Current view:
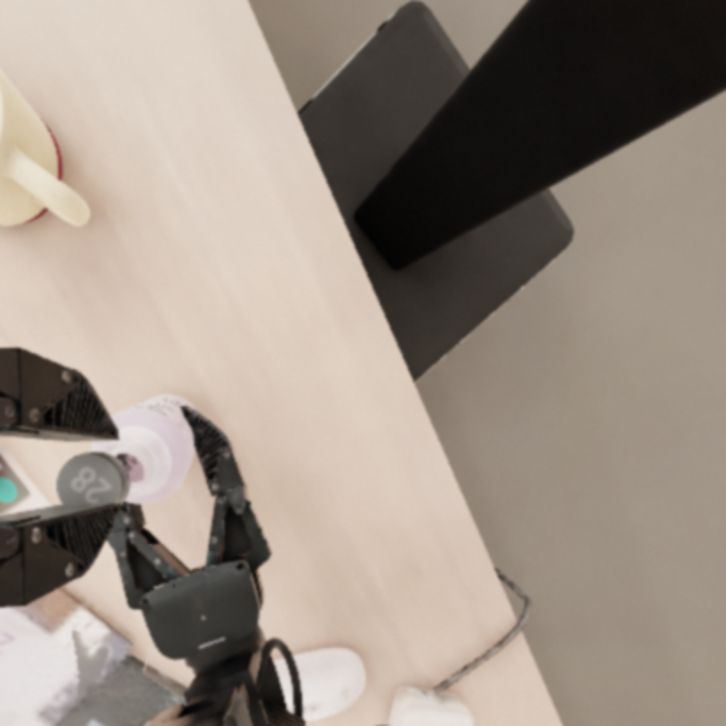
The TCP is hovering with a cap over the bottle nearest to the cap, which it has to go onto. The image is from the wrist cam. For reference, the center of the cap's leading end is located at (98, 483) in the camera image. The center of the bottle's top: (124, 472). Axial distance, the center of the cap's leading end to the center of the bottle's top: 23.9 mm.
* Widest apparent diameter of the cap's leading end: 65 px
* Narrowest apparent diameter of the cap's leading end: 62 px
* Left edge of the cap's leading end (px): (66, 483)
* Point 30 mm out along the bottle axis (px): (108, 488)
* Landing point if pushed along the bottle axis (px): (112, 471)
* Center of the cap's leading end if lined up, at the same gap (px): (112, 485)
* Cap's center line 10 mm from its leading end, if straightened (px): (91, 489)
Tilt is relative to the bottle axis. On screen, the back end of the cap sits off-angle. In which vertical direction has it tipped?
Up
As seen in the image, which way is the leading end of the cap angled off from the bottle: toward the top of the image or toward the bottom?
bottom
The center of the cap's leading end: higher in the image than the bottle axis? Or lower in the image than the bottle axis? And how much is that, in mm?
Higher, 1 mm
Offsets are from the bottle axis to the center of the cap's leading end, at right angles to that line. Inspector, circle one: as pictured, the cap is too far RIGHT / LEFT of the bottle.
Left
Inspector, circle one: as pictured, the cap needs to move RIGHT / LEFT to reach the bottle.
Right
